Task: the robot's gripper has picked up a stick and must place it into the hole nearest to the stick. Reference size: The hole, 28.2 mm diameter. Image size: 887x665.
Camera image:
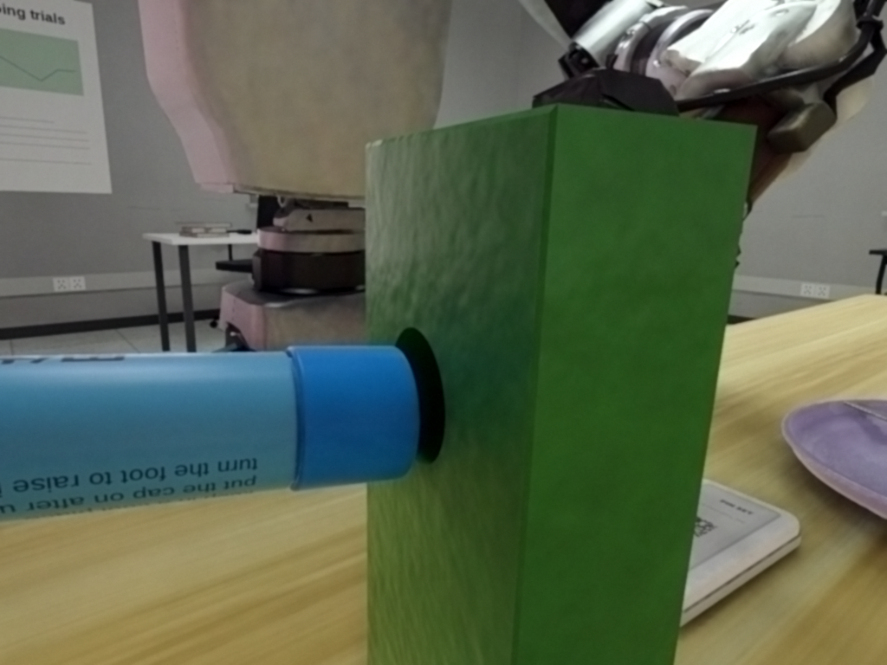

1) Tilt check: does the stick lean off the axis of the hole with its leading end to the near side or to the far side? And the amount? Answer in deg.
1° to the far side
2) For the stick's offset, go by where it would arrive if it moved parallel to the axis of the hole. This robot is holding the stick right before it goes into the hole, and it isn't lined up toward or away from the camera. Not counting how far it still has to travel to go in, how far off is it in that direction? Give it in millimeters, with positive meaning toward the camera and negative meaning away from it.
-0.9 mm
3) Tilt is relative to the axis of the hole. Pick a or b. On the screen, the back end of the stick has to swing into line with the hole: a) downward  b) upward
a
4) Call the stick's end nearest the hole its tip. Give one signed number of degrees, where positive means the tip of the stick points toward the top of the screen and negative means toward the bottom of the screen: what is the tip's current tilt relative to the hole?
-4
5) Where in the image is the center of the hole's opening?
[415, 395]
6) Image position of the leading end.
[394, 411]
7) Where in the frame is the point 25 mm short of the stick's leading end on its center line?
[264, 420]
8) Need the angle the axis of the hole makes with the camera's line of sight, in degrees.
69
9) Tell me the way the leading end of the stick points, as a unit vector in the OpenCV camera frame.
[0.90, 0.00, 0.43]
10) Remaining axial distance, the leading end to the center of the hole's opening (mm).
4.4 mm
